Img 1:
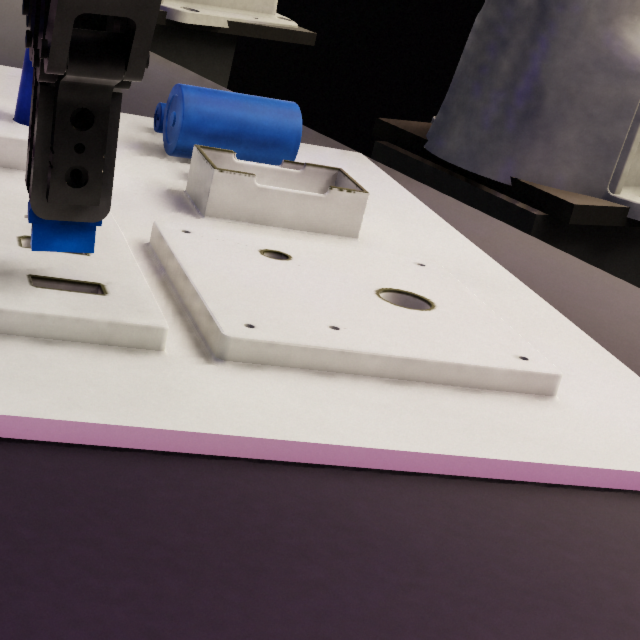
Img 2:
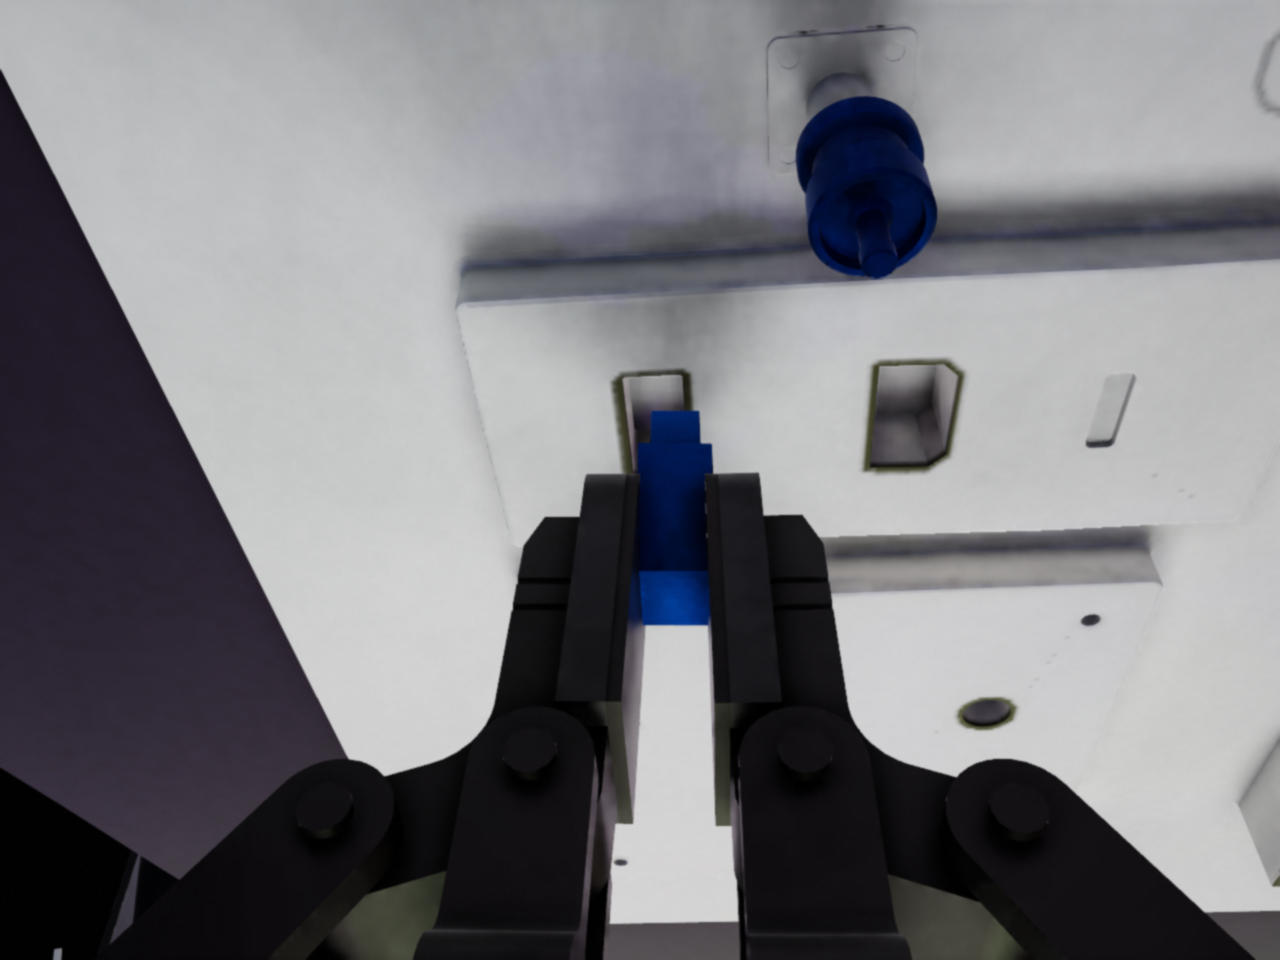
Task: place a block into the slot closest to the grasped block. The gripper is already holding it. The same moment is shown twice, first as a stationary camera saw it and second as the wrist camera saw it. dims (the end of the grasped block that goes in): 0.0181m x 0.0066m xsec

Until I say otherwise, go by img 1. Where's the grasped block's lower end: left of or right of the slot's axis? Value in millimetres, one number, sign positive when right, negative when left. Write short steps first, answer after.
Leading end at [62, 248], slot at [67, 284]
Gap along the axis ≈ 9.7 mm
Pushed straight in, it lands at [56, 280]
Its miss has a component of 11.6 px left
Scale that way ≈ 3.52 px/mm
Offset = 11.6 / 3.52 = 3.3 mm
Answer: -3.3

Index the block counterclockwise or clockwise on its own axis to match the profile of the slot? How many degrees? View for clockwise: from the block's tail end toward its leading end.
1 deg counterclockwise

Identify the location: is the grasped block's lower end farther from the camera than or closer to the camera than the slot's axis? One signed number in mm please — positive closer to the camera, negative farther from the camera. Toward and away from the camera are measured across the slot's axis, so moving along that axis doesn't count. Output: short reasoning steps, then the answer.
Img 1: leading end at [62, 248], slot at [67, 284]
Img 2: leading end at [677, 461], slot at [656, 429]
Let g be the gap along the axis, d the offset away from img 1's camera, and s the offset to the right in img 1
s ≈ -3.3 mm
In img 1 it looks 10.0 mm out along the axis: 0.95 g + 0.31 d = 10.0
In img 2 it looks 2.9 mm across the axis (right is positive): 0.99 d - 0.11 s = 2.9
Solving: g = 9.7 mm, d = 2.6 mm
Answer: -2.6

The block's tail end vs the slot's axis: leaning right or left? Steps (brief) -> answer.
Leading end at [62, 248]
10 mm back along its center line: [64, 215]
If it were straight, that would be at [67, 215]
The difference has a component of 3.4 px left
At about 3.57 px/mm, that's 3.4 / 3.57 = 1.0 mm
Its tail end leans asin(1.0 / 10) = 6° that way, so its leading end points right
Answer: Left

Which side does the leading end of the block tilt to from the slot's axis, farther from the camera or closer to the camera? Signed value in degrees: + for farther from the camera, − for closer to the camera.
1

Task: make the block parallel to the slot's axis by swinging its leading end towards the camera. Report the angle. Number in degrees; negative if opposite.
1
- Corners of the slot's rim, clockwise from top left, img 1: [30, 275], [99, 284], [104, 294], [33, 285]
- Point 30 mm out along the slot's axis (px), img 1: [85, 185]
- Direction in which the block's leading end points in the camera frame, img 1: [-0.14, 0.93, 0.34]
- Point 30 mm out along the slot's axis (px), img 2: [656, 591]
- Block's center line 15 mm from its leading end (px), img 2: [678, 536]
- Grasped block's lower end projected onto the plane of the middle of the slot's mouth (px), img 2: [677, 414]
